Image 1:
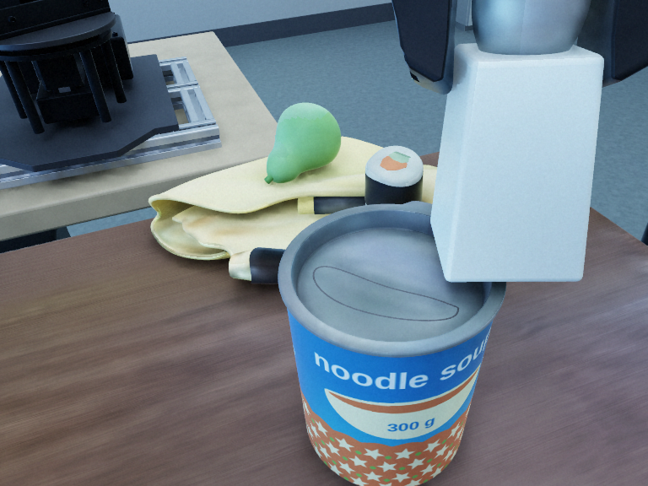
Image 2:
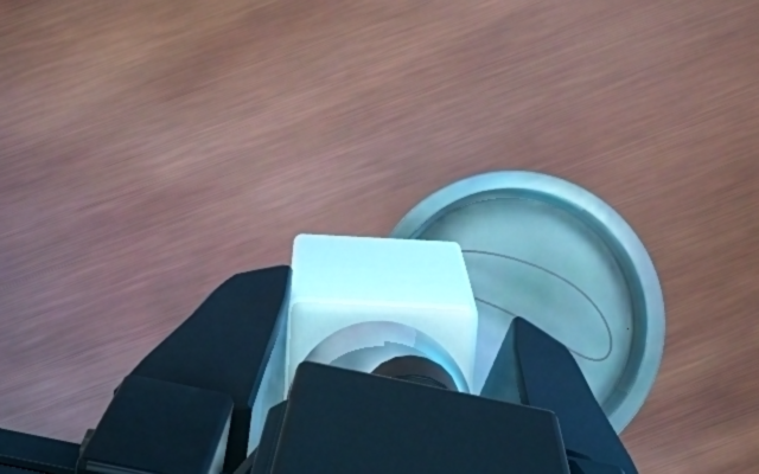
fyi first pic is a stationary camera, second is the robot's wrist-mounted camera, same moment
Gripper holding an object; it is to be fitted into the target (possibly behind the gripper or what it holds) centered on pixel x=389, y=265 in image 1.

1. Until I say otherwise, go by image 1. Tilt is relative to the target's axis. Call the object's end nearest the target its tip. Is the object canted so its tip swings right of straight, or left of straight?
Right
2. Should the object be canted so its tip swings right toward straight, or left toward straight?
Left
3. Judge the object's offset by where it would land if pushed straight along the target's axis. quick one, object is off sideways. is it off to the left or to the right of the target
to the right
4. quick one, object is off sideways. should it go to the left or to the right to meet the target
to the left
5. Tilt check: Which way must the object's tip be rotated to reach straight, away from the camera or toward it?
The tip must be rotated 10° away from the camera.
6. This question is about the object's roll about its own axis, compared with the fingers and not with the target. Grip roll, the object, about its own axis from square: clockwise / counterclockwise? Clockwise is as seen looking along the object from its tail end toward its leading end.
Counterclockwise
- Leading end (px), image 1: x=497, y=249
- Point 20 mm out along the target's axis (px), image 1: x=391, y=209
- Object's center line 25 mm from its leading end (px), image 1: x=507, y=167
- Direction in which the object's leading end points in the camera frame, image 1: [0.05, 0.88, 0.47]
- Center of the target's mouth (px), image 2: x=514, y=320
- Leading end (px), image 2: x=373, y=322
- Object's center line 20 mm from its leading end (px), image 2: x=374, y=343
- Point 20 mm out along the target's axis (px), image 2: x=533, y=323
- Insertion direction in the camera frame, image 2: [-0.02, 0.07, 1.00]
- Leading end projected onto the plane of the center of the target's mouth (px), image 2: x=372, y=321
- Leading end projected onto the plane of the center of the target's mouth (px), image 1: x=495, y=261
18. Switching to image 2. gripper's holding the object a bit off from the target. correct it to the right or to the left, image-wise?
to the right
